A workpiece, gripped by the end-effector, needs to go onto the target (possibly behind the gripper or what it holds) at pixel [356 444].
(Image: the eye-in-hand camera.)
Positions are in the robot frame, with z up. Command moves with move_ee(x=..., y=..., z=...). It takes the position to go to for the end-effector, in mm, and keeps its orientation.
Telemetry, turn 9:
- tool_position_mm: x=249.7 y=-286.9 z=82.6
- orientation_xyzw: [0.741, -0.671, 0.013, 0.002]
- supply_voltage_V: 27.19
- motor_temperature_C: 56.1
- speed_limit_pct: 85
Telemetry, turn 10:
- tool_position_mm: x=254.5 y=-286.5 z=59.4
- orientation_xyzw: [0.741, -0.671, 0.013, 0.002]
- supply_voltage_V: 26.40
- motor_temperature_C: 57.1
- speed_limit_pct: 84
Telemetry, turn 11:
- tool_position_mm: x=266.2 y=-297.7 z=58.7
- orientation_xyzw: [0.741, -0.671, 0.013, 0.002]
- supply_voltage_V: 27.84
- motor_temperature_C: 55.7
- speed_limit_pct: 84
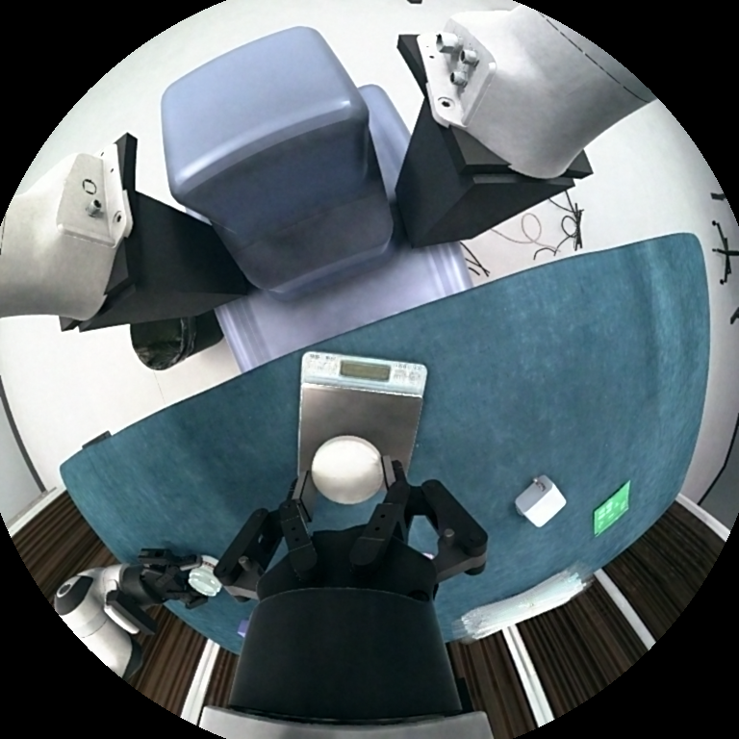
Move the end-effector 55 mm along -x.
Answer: move_ee(x=211.2, y=-297.7, z=58.7)

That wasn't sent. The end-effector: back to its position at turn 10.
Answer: move_ee(x=254.5, y=-286.5, z=59.4)

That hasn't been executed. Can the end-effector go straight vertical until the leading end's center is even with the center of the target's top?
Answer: move_ee(x=266.2, y=-297.7, z=29.7)

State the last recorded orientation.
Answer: [0.741, -0.671, 0.013, 0.002]
